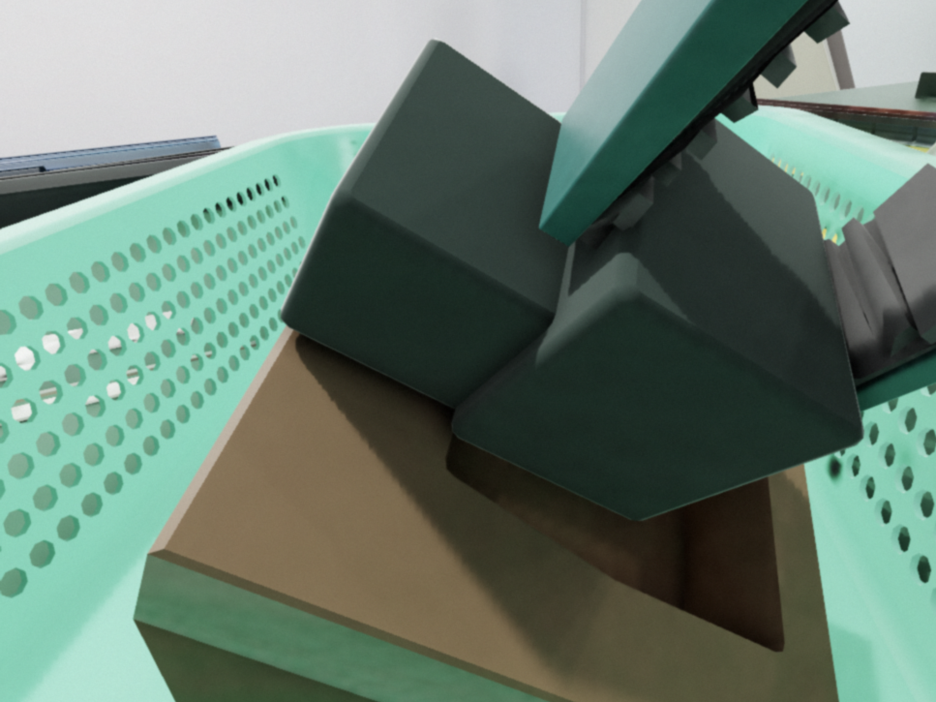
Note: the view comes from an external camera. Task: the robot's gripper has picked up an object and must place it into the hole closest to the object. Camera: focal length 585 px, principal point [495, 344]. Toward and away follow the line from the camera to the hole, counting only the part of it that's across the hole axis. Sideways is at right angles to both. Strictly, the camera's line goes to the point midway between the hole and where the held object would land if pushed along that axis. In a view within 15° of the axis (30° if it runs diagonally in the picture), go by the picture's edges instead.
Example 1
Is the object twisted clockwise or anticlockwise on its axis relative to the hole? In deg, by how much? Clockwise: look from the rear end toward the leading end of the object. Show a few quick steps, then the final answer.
Across its leading end, its midline runs from [327, 231] to [645, 406]
Matched to the hole, that would run from [329, 228] to [645, 408]
So it's rolled about 1° anticlockwise
=> Anticlockwise, 1 degree
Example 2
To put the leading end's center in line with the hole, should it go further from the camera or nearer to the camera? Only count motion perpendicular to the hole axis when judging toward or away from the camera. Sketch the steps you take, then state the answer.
Leading end at [500, 326], hole at [635, 444]
Gap along the axis ≈ 1.3 mm
Pushed straight in, it lands at [496, 330]
Its miss has a component of 40.0 px nearer to the camera
Scale that way ≈ 4.11 px/mm
Offset = 40.0 / 4.11 = 9.7 mm
=> Further
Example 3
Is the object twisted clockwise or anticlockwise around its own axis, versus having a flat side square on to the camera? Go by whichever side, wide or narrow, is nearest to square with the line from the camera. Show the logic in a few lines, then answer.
Across its leading end, its midline runs from [327, 231] to [645, 406]
Square to the camera, that would run from [370, 190] to [629, 460]
So it's rolled about 23° anticlockwise
=> Anticlockwise
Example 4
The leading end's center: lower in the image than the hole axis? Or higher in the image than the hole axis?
Higher
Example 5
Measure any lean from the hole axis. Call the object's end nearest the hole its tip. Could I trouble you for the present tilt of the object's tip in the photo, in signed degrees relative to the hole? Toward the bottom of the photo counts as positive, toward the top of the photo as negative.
-2°
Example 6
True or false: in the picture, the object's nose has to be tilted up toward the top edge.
False
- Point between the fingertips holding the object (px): [708, 262]
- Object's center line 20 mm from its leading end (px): [572, 257]
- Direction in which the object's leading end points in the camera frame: [-0.50, 0.46, 0.74]
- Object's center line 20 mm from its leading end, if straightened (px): [570, 253]
